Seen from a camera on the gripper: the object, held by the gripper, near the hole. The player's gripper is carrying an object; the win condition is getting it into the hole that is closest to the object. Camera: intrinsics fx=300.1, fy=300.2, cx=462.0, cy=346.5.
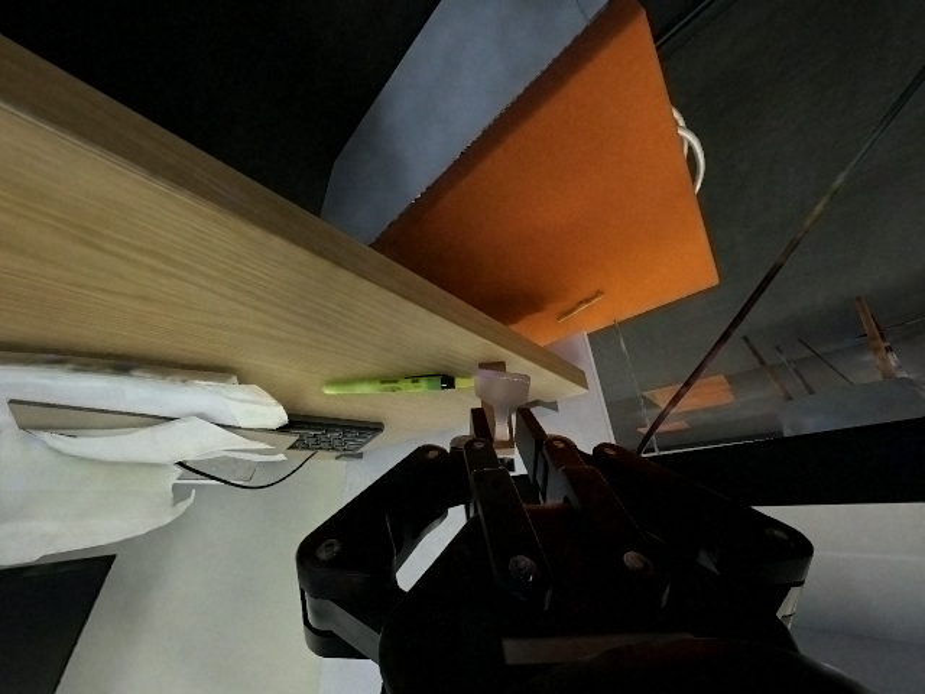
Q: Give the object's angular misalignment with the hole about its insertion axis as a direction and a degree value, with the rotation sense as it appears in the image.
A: clockwise 12 deg

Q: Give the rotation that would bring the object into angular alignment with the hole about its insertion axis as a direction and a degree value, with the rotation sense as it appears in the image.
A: anticlockwise 12 deg

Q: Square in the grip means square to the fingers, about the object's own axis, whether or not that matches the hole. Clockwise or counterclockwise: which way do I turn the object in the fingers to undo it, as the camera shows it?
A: counterclockwise

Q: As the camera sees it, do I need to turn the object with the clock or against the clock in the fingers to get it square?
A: against
